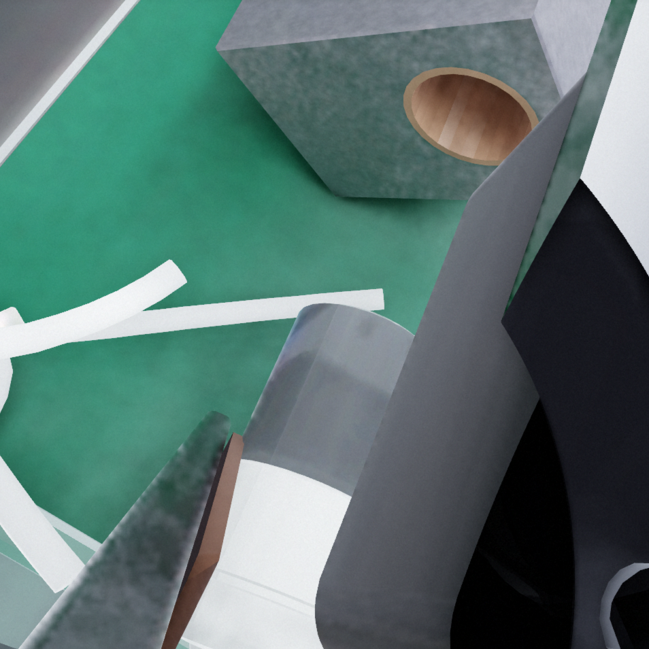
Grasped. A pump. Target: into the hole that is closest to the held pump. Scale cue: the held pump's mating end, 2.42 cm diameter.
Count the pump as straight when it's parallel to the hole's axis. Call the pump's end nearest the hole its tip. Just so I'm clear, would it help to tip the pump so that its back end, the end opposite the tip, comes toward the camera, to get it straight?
No
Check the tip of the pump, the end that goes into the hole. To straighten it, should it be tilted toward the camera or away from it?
Toward the camera
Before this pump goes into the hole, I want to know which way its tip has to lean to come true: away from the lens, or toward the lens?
Toward the lens
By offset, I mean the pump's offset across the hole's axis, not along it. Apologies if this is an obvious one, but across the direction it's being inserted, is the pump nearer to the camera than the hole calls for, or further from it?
nearer
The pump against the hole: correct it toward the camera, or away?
away
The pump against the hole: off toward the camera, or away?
toward the camera
